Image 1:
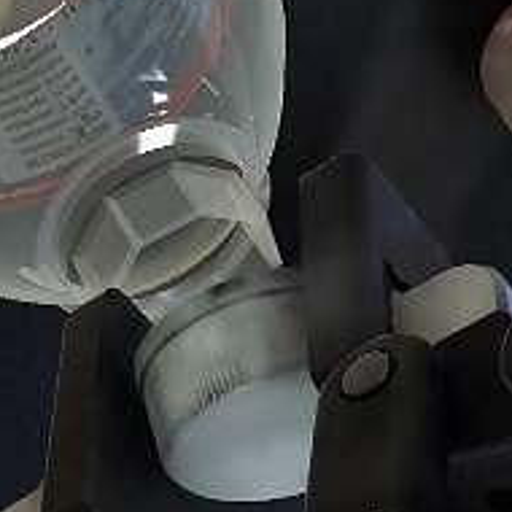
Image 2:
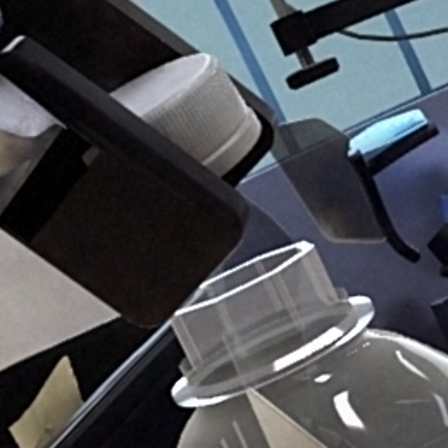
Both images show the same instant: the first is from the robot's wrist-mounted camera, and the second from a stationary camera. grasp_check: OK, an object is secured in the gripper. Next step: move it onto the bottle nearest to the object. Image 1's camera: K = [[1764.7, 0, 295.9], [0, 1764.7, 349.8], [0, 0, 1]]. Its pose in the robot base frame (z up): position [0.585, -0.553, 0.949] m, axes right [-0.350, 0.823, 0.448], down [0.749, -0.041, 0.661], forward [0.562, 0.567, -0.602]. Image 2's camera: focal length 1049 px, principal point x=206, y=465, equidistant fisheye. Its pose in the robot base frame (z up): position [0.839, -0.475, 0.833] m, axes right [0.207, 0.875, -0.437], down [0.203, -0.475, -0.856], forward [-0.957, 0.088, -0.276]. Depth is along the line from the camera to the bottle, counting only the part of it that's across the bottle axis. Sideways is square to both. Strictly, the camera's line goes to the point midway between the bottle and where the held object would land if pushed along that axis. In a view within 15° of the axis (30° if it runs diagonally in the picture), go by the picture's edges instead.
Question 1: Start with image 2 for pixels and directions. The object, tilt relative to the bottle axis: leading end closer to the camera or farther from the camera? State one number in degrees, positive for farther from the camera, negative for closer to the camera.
14.8
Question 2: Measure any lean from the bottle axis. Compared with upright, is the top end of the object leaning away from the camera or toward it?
toward
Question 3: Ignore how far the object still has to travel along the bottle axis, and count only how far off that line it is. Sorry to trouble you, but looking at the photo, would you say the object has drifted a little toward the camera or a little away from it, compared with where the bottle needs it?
away
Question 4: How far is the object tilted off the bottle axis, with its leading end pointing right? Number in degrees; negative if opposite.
4.7
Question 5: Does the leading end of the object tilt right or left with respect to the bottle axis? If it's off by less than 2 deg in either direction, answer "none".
Right
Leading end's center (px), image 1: x=262, y=344
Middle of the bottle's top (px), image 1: x=193, y=283
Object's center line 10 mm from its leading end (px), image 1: x=284, y=421
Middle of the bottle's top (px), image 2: x=237, y=277
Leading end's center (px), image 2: x=171, y=175
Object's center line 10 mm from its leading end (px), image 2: x=134, y=116
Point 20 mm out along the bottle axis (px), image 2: x=173, y=146
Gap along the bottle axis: 17 mm
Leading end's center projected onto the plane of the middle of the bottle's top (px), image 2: x=222, y=279
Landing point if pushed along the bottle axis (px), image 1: x=199, y=249
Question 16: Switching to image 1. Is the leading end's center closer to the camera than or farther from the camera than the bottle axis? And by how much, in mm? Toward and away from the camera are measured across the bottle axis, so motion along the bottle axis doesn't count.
4 mm closer
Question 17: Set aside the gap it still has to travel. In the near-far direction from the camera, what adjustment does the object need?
Move it farther from the camera.
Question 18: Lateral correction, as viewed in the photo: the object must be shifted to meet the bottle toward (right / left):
Left
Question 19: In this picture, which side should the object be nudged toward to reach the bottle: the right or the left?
It should be nudged toward the left.
